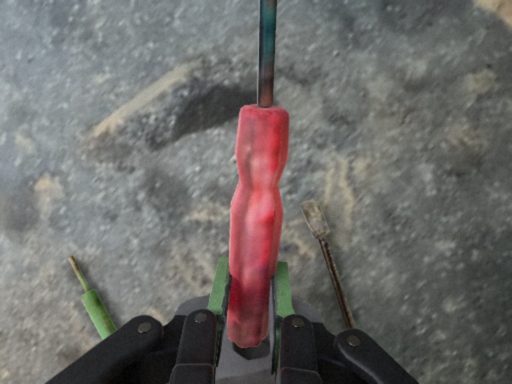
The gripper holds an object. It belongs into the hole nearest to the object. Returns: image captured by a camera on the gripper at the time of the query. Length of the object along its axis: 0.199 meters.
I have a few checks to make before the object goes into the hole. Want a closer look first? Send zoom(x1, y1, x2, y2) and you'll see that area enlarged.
zoom(140, 134, 390, 384)
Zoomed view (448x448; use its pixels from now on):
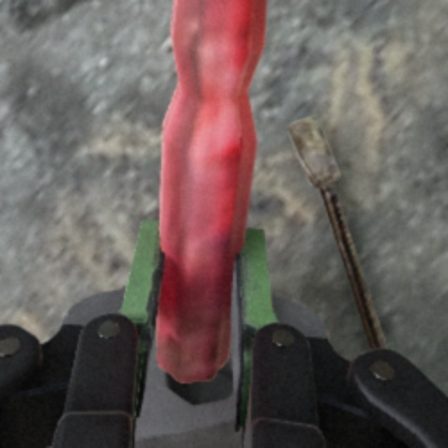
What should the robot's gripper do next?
Swing the object's rear end 8.3° left, pivoting on its leading end. Move the object 3.6 mm right and 9.6 mm away from the camera. Then push it straight in.
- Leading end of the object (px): [192, 353]
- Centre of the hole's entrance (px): [204, 362]
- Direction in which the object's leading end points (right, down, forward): [-0.06, 0.90, 0.44]
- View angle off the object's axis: 37.5°
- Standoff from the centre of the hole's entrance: 20.2 mm
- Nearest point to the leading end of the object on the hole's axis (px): [199, 325]
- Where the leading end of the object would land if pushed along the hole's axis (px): [197, 391]
